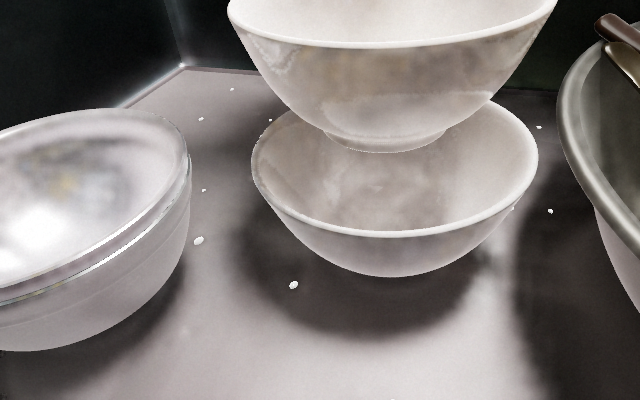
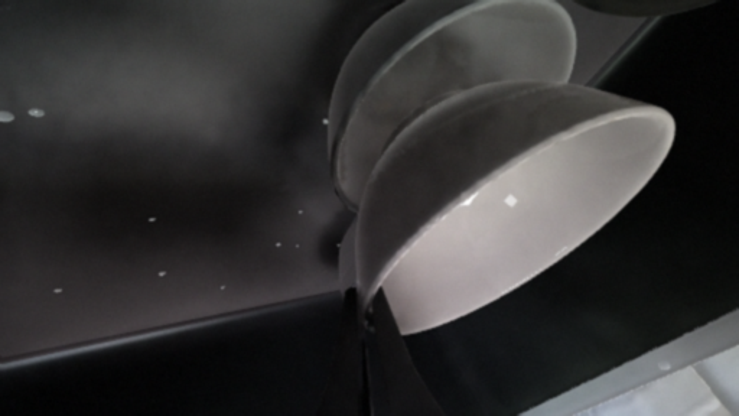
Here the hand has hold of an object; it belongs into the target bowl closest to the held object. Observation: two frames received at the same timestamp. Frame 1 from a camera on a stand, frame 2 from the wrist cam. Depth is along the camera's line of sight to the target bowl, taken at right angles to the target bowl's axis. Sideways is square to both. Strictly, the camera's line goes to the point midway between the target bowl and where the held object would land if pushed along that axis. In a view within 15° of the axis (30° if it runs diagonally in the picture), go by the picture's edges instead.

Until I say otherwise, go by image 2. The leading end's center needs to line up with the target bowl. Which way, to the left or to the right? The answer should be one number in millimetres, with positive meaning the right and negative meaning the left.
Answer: 9.9
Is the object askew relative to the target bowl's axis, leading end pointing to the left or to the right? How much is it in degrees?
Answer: Left, 1°
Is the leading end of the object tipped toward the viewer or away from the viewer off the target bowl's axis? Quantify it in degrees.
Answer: Away, 1°
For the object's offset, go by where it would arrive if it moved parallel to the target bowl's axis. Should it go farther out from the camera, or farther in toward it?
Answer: Farther out from the camera, 7.8 mm.
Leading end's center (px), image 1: (383, 121)
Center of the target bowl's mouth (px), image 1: (387, 141)
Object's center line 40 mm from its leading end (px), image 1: (384, 26)
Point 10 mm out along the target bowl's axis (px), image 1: (387, 120)
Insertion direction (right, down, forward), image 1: [0.10, 0.79, 0.61]
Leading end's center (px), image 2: (434, 144)
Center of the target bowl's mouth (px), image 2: (456, 133)
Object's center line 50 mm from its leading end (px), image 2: (509, 240)
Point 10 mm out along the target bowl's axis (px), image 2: (469, 149)
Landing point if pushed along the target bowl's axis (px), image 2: (431, 140)
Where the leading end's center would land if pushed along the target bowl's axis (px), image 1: (383, 126)
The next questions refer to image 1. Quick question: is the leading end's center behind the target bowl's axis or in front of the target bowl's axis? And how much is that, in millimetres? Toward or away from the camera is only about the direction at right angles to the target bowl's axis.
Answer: Behind, 12.5 mm
